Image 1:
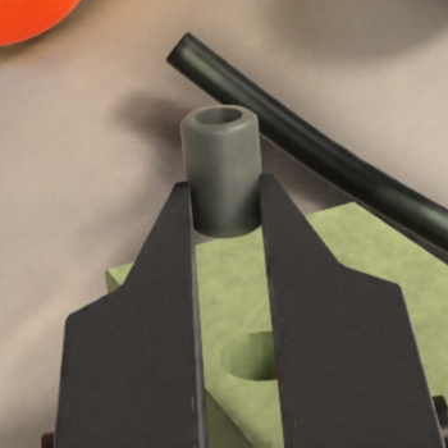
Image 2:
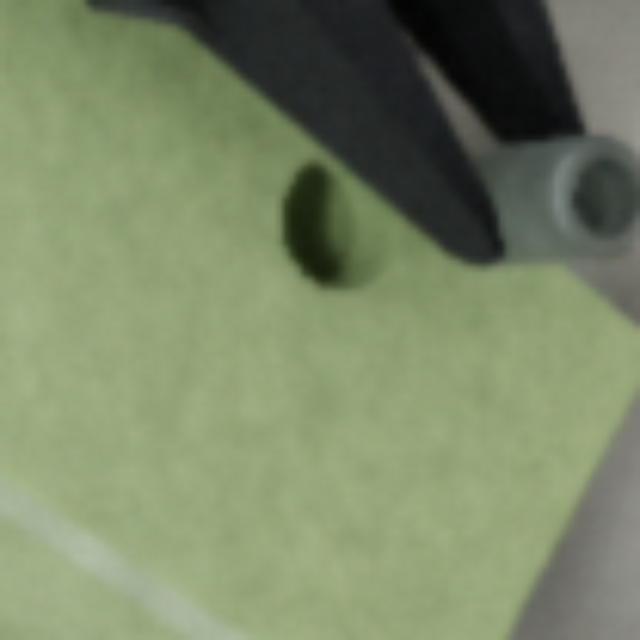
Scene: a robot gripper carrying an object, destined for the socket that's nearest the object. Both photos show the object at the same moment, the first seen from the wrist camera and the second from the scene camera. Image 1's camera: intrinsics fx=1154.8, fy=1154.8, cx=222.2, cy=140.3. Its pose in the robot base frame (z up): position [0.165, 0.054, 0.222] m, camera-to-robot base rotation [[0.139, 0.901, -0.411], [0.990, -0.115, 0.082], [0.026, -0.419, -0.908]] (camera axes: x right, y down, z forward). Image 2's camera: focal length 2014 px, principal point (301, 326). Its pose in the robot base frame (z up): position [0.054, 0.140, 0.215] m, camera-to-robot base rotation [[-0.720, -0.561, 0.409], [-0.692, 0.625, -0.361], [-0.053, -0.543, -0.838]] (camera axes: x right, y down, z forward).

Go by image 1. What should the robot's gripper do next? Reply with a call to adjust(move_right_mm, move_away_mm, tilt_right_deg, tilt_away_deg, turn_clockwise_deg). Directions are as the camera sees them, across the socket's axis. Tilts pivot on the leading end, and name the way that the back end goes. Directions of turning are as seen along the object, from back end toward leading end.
adjust(3.4, -1.7, 0, -1, 0)
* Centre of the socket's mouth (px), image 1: (264, 355)
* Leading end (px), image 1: (228, 224)
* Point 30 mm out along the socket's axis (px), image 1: (248, 145)
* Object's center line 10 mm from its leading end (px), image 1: (221, 151)
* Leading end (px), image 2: (496, 206)
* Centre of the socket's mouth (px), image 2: (343, 221)
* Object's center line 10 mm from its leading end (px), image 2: (569, 201)
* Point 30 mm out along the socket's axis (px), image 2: (537, 203)
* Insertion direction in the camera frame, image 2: [-0.46, 0.00, 0.89]
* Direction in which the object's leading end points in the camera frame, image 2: [-0.47, -0.01, 0.88]
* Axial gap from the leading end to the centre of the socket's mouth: 1.87 cm
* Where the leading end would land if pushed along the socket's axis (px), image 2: (380, 217)
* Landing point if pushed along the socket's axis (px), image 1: (238, 350)
